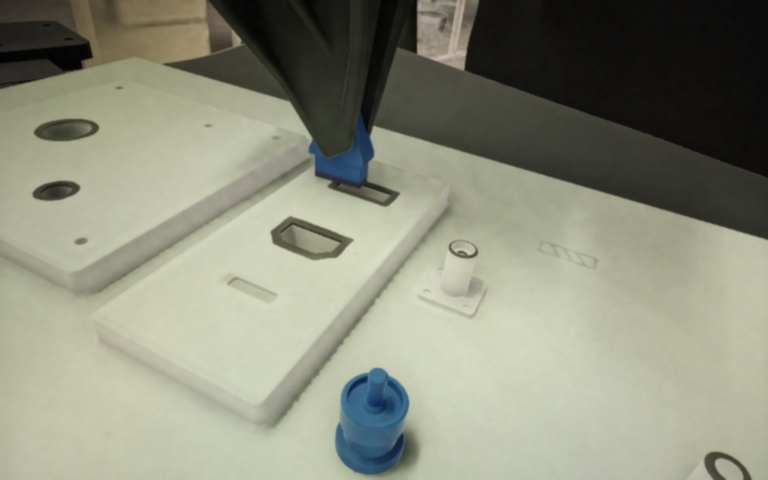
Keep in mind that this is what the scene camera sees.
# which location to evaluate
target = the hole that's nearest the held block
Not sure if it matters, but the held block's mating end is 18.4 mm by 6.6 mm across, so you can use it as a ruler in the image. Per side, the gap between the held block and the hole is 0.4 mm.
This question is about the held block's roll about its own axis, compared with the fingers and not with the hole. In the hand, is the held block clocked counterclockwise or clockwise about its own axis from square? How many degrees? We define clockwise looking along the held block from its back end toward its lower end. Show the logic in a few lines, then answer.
Across its lower end, its midline runs from (319, 172) to (363, 185)
Square in the fingers, that would run from (320, 171) to (361, 186)
So it's rolled about 7° counterclockwise
Answer: 7 deg counterclockwise
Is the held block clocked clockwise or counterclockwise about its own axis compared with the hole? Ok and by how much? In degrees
3 deg counterclockwise
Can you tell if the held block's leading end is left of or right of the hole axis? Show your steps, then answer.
Lower end at (340, 178), hole at (364, 189)
Gap along the axis ≈ 0.8 mm
Pushed straight in, it lands at (340, 180)
Its miss has a component of 23.8 px left
Scale that way ≈ 2.74 px/mm
Offset = 23.8 / 2.74 = 8.7 mm
Answer: left
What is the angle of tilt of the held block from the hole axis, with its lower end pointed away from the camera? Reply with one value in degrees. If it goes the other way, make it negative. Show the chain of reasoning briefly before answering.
If it were straight, the held block would be seen about 62° from end-on
It's seen about 62° from end-on
Its back end leans 62 - 62 = 0°
Answer: 0
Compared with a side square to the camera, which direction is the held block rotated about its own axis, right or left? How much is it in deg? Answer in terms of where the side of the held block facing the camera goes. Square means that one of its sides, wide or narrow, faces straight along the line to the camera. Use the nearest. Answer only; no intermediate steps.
27 deg left
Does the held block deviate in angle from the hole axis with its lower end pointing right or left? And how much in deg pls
1 deg right
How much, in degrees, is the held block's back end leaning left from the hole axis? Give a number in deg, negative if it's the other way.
1
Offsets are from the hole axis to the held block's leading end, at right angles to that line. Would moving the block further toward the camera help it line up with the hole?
Yes
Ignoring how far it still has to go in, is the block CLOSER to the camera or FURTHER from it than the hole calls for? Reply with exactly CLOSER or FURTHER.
FURTHER
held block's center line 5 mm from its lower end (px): (341, 166)
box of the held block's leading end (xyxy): [314, 169, 367, 188]
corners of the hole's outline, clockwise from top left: (335, 186), (345, 178), (392, 193), (383, 202)
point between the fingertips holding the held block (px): (349, 147)
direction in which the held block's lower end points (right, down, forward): [-0.08, 0.82, 0.57]
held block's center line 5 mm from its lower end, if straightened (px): (341, 166)
